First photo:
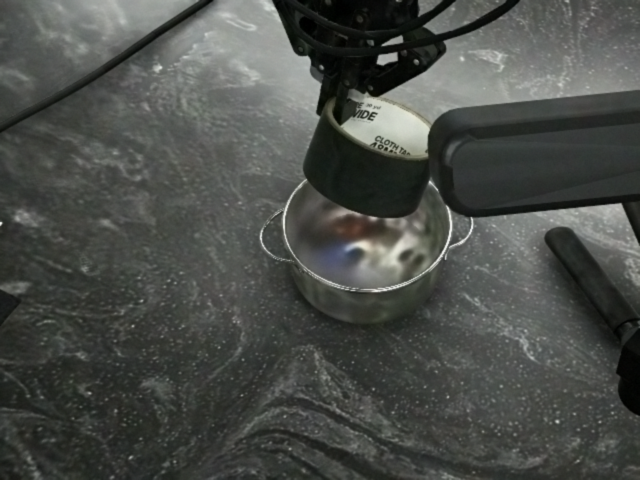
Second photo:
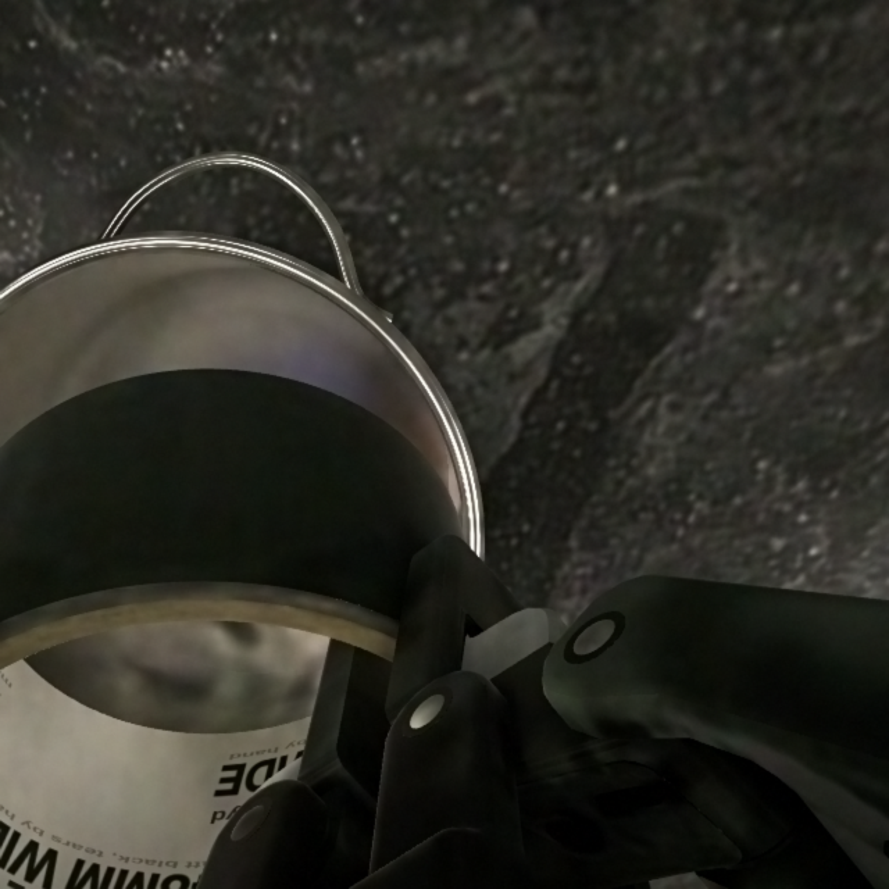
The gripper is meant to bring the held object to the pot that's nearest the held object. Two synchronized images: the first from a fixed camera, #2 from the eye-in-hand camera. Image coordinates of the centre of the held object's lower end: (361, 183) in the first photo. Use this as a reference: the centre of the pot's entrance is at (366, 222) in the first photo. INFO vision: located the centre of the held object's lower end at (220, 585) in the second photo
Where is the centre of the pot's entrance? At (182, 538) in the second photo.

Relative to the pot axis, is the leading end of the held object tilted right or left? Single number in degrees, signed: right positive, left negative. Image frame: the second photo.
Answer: -12
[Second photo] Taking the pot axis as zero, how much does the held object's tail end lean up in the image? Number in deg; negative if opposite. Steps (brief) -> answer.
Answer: Leading end at (220, 585)
30 mm back along its center line: (212, 719)
If it were straight, that would be at (160, 652)
The difference has a component of 74.2 px down in the image
At about 6.33 px/mm, that's 74.2 / 6.33 = 11.7 mm
Its tail end leans asin(11.7 / 30) = 23° that way, so its leading end points up in the image
=> -23
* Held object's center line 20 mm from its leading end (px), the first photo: (370, 159)
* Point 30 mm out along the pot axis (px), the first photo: (367, 195)
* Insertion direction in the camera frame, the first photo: [0.01, 0.63, 0.78]
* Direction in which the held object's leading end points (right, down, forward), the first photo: [-0.30, 0.81, 0.51]
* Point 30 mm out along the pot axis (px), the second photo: (125, 587)
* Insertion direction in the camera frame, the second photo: [0.06, -0.18, 0.98]
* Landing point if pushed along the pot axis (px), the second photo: (257, 543)
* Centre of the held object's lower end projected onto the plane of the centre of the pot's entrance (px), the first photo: (361, 206)
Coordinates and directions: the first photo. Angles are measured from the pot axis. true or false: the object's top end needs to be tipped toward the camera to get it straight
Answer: true
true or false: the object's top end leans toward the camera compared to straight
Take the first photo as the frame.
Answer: false
